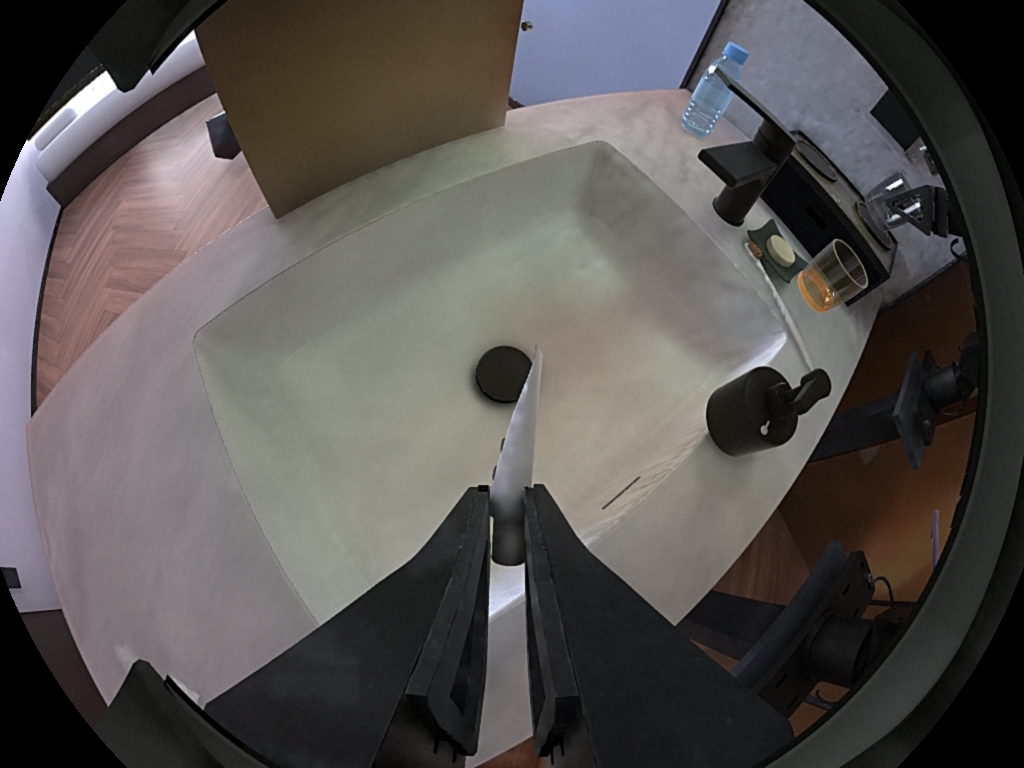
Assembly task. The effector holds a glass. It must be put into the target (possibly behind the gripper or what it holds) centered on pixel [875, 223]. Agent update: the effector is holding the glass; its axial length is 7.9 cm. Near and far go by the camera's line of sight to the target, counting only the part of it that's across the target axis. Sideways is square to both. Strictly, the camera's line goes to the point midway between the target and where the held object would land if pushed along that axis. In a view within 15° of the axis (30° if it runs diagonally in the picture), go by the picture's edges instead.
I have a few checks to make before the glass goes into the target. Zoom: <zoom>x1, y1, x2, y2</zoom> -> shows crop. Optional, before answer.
<zoom>820, 170, 930, 280</zoom>
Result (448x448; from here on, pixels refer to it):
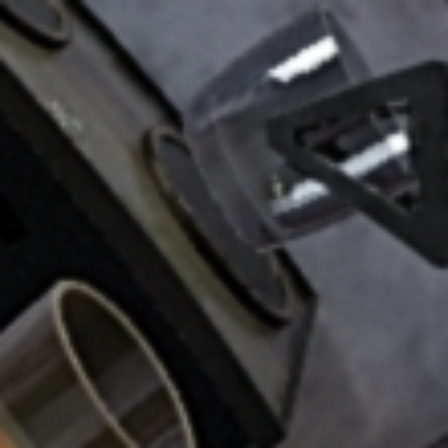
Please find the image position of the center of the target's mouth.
(226, 219)
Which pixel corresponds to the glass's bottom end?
(222, 178)
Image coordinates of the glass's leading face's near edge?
(208, 189)
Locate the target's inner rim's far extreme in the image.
(241, 204)
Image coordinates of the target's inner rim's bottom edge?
(288, 308)
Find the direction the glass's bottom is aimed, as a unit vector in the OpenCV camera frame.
[-0.19, 0.16, 0.97]
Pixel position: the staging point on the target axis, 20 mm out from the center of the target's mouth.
(258, 191)
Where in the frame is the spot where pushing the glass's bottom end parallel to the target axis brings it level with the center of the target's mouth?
(199, 199)
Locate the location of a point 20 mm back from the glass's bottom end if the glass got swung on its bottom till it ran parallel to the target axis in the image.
(255, 148)
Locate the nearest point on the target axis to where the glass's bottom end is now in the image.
(249, 199)
